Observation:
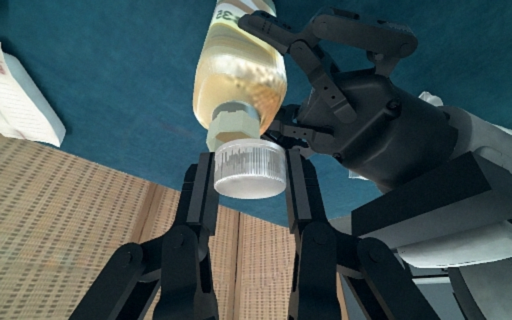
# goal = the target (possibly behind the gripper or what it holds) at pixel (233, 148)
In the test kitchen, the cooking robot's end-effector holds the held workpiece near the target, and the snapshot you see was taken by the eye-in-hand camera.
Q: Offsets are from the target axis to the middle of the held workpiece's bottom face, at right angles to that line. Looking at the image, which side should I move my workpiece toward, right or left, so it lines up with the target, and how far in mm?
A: Left, 9.2 mm
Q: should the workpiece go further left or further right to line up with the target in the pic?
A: further left
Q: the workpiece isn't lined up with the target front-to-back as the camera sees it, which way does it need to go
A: back, away from the camera
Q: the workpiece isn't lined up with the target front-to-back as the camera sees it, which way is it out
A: forward, toward the camera
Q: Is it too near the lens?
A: Yes
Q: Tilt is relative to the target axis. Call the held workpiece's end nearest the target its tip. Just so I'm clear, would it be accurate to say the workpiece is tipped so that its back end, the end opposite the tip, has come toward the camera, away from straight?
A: No
